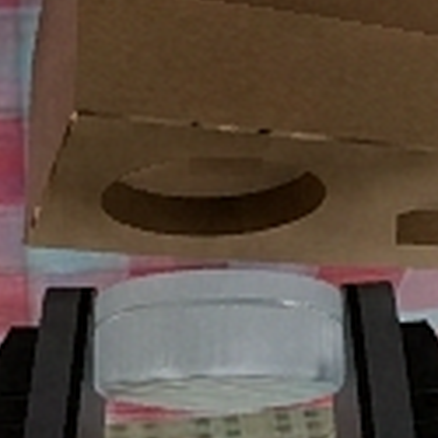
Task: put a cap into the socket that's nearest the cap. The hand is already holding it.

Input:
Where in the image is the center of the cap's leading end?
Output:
[218, 304]
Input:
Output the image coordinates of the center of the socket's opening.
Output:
[213, 202]
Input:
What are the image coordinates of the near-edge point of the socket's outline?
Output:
[211, 157]
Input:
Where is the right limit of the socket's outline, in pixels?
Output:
[325, 196]
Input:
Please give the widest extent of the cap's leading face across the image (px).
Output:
246 px
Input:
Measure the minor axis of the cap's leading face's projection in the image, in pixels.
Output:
63 px
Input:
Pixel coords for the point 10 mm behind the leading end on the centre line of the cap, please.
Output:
[219, 372]
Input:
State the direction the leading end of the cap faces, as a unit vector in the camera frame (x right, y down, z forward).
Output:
[0.04, -0.88, 0.48]
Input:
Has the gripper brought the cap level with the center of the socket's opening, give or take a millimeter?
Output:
No
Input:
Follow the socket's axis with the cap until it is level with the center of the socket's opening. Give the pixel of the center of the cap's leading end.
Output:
[214, 170]
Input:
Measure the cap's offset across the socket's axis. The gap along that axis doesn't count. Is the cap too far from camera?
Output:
No
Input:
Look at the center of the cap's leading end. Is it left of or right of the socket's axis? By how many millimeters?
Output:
0 mm
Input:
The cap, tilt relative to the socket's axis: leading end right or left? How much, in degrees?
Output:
Right, 1 deg
